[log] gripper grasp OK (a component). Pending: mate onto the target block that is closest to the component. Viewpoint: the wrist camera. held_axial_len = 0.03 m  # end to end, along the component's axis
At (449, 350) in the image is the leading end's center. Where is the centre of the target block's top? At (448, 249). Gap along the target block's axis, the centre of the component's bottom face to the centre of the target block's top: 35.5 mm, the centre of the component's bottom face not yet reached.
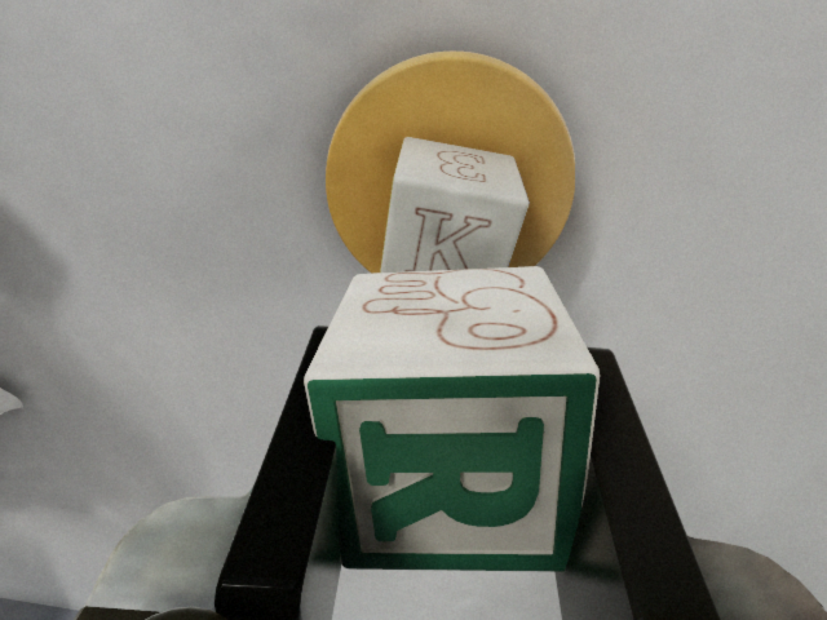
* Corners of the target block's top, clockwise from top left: (392, 176), (532, 201), (494, 311), (376, 291)
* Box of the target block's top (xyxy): [376, 176, 532, 311]
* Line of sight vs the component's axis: 30°
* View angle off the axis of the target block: 29°
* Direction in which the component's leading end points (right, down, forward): [0.06, -0.43, 0.90]
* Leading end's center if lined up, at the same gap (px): (447, 351)
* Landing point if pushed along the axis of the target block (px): (449, 249)
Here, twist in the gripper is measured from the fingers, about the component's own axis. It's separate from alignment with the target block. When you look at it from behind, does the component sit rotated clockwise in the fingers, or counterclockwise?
counterclockwise
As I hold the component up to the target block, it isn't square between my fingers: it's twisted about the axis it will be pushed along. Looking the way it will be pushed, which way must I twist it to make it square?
Clockwise
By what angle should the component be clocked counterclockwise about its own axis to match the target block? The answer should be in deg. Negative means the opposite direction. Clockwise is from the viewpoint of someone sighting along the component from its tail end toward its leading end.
-14
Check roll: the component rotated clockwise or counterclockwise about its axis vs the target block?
Counterclockwise
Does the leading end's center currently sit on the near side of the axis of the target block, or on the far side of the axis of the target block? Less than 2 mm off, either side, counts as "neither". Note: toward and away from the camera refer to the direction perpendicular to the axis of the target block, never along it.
neither
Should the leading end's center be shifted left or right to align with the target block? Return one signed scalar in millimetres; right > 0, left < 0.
-0.4
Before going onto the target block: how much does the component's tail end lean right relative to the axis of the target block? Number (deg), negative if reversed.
0
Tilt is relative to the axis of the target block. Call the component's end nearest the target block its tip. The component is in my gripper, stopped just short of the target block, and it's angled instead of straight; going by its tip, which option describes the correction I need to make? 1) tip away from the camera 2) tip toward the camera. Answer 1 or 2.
2
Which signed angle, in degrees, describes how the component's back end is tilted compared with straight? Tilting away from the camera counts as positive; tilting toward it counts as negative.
-12°
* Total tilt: 12°
